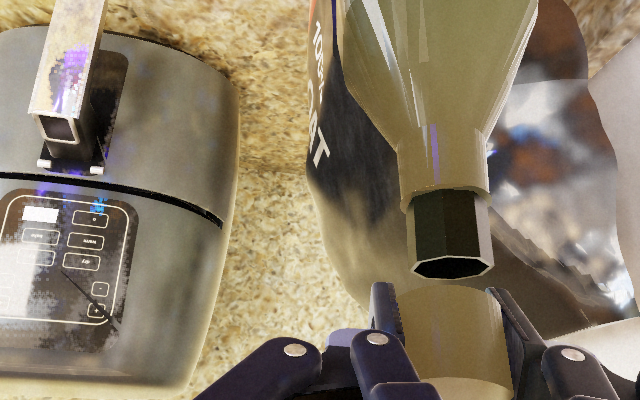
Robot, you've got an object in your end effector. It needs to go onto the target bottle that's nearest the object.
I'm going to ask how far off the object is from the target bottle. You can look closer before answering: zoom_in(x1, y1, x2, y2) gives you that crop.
zoom_in(330, 150, 580, 400)
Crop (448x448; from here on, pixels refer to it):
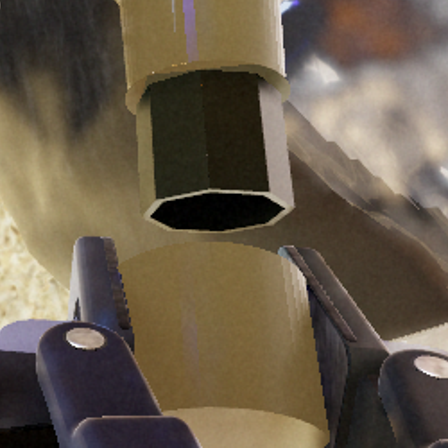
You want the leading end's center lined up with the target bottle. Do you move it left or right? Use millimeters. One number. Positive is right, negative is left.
3.3
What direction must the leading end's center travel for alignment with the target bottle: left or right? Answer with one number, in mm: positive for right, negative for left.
3.3
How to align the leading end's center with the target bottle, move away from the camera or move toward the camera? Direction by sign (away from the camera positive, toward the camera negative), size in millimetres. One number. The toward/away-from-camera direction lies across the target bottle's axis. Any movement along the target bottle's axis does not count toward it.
9.9
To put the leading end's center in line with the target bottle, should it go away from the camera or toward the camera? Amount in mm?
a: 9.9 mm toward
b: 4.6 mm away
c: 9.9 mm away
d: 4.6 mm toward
c
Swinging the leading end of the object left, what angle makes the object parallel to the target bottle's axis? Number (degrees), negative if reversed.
0
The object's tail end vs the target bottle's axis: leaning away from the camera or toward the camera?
toward
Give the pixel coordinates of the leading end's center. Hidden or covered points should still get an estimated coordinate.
[202, 288]
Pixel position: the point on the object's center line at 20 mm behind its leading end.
[212, 410]
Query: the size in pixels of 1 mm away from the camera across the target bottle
1.7
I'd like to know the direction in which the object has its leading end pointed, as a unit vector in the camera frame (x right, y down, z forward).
[0.08, -0.78, 0.63]
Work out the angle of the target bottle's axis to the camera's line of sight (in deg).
73°
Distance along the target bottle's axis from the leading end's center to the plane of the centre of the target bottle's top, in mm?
15.7 mm
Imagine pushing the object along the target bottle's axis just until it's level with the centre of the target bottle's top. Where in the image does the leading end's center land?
[195, 196]
